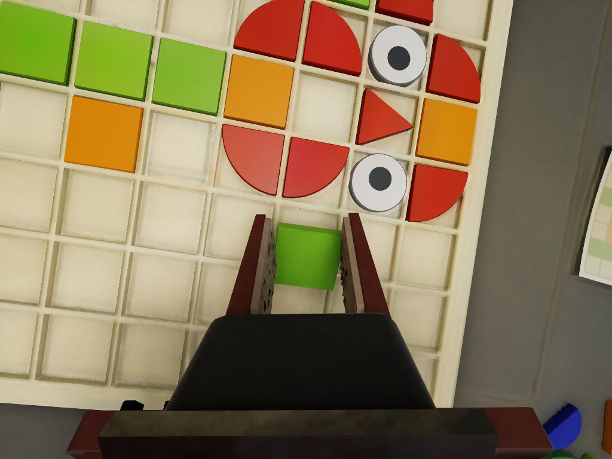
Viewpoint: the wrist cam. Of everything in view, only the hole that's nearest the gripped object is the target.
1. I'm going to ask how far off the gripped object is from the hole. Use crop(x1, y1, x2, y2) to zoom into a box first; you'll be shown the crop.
crop(230, 140, 400, 310)
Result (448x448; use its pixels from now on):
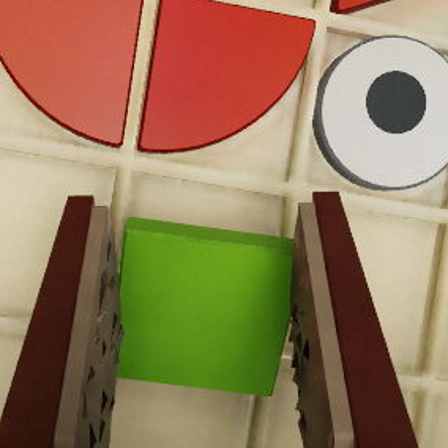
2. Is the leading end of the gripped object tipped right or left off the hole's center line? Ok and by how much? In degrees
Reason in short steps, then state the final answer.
Leading end at (202, 303)
10 mm back along its center line: (202, 340)
If it were straight, that would be at (211, 310)
The difference has a component of 8.4 px left
At about 7.0 px/mm, that's 8.4 / 7.0 = 1.2 mm
Its rear end leans asin(1.2 / 10) = 7° that way, so its leading end points right
=> 7° right
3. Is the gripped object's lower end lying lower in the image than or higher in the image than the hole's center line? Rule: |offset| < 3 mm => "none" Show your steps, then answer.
Leading end at (202, 303), hole at (197, 263)
Gap along the axis ≈ 8.9 mm
Pushed straight in, it lands at (195, 297)
Its miss has a component of 33.4 px down in the image
Scale that way ≈ 6.05 px/mm
Offset = 33.4 / 6.05 = 5.5 mm
=> Lower
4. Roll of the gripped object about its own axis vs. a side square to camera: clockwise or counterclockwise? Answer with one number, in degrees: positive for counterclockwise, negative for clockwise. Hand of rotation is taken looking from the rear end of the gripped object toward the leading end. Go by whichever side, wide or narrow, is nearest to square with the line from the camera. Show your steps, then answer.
Across its leading end, its midline runs from (117, 292) to (285, 314)
Square to the camera, that would run from (117, 302) to (287, 303)
So it's rolled about 8° clockwise
=> -8
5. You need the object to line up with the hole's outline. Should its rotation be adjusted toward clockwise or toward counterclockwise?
It should be adjusted toward clockwise.
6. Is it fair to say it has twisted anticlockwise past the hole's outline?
Yes
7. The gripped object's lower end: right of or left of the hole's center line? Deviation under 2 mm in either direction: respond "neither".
neither
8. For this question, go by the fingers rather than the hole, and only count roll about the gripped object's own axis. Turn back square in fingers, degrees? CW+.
-10°
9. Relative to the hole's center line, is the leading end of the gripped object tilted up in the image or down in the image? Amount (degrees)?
26° up
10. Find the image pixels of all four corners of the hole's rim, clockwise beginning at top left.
(130, 169), (287, 195), (261, 355), (104, 333)
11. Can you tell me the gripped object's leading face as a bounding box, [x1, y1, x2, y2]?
[109, 215, 303, 381]
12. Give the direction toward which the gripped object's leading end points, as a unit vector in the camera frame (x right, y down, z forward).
[0.01, -0.46, 0.89]
